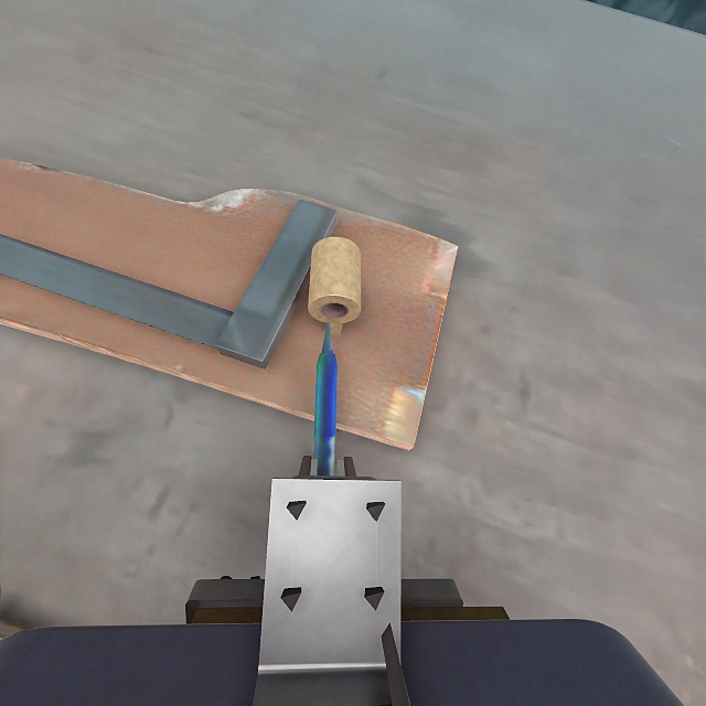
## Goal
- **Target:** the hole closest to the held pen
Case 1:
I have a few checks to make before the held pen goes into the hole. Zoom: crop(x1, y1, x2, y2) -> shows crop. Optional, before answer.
crop(290, 260, 410, 380)
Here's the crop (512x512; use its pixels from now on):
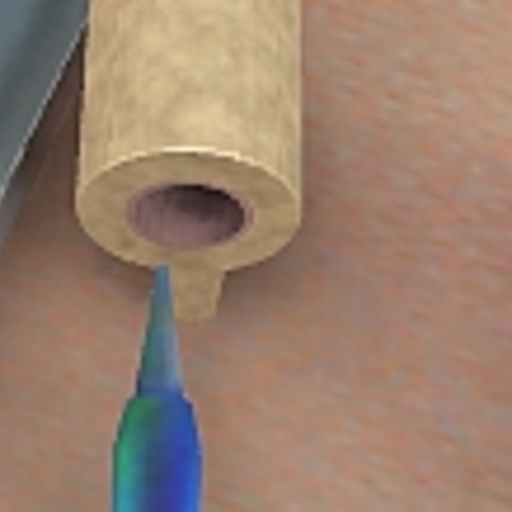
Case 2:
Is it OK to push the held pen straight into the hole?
No. Swing the held pen's back end 12.3 degrees toward the camera, pivoting on its leading end. Shift the held pen 3 mm right and 3 mm away from the camera. Then guide it straight in.
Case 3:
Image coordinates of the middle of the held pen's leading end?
(162, 266)
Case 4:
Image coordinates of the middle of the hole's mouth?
(189, 216)
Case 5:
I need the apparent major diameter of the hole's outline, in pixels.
112 px
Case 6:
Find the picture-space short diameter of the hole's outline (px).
61 px
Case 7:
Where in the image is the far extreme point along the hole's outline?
(188, 245)
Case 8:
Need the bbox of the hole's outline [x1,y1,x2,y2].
[133, 184, 245, 245]
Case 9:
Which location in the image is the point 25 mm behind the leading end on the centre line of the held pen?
(157, 453)
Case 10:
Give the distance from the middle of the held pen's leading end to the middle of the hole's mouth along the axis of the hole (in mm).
10 mm
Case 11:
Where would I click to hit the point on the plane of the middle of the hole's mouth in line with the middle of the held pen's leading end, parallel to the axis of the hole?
(165, 202)
